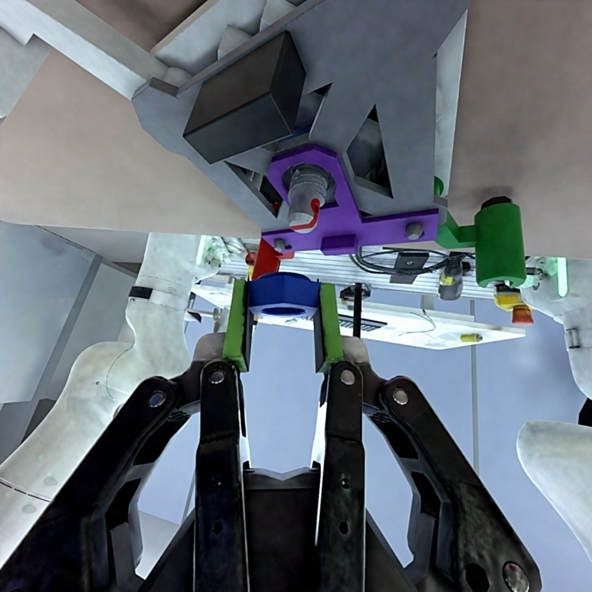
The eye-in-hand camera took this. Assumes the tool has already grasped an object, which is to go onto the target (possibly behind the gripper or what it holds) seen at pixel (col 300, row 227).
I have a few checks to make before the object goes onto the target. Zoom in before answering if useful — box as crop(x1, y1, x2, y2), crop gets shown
crop(220, 160, 380, 320)
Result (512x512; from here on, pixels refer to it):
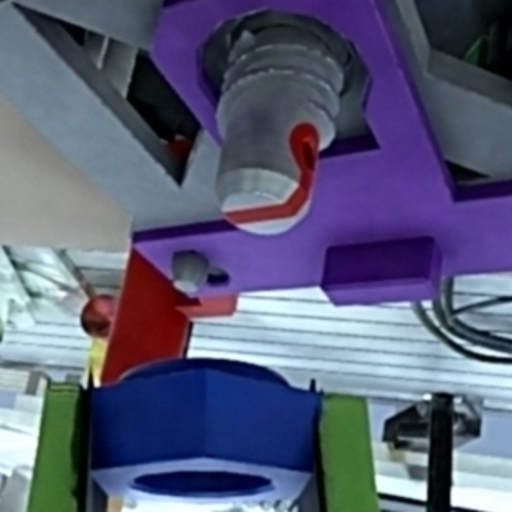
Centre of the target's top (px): x=258, y=214
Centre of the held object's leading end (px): x=204, y=385
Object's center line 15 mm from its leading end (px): x=202, y=479
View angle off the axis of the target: 59°
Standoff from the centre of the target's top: 29.5 mm
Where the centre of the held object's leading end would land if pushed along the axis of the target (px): x=237, y=220
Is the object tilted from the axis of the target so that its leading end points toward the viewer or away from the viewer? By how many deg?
0°
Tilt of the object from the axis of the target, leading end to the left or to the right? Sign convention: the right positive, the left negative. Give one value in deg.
-10
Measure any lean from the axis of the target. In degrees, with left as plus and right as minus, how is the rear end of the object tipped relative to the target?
-10°
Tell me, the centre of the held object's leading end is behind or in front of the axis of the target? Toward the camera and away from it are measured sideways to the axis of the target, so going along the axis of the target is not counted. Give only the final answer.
Behind
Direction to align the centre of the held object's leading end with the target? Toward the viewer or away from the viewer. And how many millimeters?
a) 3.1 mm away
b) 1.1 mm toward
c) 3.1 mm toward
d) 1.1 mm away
c
